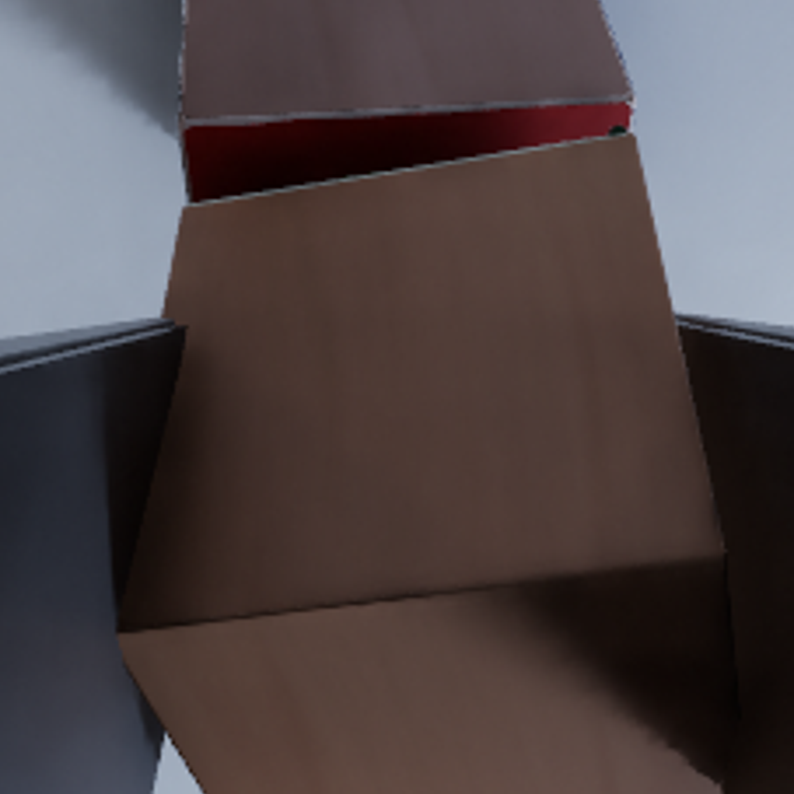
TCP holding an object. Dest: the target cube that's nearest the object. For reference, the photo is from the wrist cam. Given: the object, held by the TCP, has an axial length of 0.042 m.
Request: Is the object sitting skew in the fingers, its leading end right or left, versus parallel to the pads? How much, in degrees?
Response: 0°
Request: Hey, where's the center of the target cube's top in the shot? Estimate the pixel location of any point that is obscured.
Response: [409, 279]
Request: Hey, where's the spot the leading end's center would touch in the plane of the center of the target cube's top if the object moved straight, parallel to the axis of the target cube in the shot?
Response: [437, 274]
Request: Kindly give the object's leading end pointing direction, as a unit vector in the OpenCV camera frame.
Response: [0.00, -0.65, 0.76]
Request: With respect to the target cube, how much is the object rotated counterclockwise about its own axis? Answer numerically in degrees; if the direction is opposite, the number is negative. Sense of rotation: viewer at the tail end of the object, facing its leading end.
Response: 12
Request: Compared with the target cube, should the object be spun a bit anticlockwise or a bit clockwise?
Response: clockwise
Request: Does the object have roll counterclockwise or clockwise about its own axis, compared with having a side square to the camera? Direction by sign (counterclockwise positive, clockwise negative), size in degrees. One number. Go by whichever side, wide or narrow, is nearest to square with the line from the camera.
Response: 9
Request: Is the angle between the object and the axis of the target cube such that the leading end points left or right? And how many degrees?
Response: 5° right
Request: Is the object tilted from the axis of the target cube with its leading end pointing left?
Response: No
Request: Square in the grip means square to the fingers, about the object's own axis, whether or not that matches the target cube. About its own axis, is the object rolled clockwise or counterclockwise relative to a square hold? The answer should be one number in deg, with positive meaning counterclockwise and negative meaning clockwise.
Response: 12
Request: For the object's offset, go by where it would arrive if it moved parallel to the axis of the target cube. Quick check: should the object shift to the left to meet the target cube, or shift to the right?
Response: It should shift to the left.
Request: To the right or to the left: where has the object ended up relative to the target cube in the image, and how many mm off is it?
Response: To the right, 2.7 mm
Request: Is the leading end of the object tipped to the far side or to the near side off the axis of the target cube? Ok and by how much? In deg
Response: 1° to the far side
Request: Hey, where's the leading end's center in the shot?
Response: [444, 320]
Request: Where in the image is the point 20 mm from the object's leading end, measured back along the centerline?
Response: [450, 494]
